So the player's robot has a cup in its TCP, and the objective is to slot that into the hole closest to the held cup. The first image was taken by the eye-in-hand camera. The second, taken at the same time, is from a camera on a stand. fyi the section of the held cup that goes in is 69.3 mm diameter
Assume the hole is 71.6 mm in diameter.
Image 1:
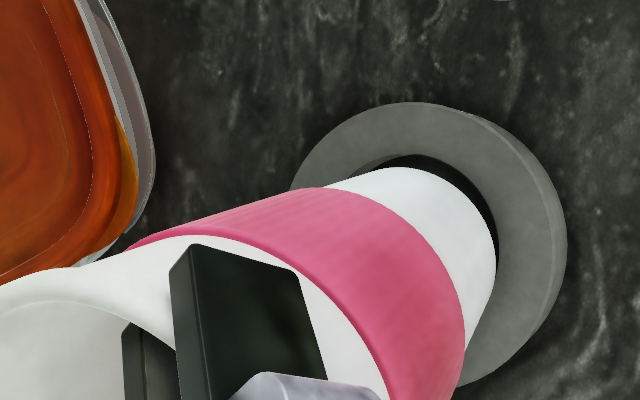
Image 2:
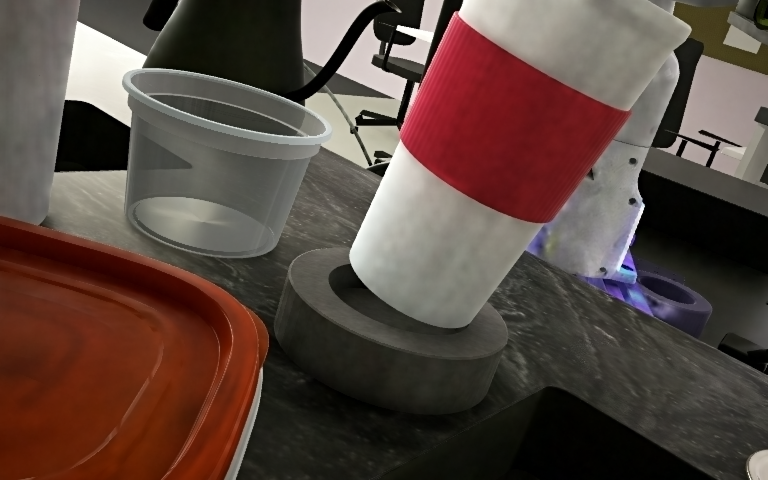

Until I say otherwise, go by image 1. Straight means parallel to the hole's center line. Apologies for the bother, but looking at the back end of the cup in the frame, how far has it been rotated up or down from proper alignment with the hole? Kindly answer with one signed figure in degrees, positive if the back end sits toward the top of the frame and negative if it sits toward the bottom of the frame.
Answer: -11°
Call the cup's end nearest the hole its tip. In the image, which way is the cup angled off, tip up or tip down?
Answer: Tip up
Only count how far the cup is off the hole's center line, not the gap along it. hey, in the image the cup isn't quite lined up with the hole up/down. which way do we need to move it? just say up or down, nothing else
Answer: up
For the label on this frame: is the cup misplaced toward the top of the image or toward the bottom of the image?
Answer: Bottom
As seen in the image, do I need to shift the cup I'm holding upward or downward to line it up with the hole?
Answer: upward
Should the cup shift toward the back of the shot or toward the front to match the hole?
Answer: Toward the back
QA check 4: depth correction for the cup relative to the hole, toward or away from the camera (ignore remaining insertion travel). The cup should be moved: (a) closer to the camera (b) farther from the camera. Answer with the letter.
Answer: b
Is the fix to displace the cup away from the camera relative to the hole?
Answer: Yes
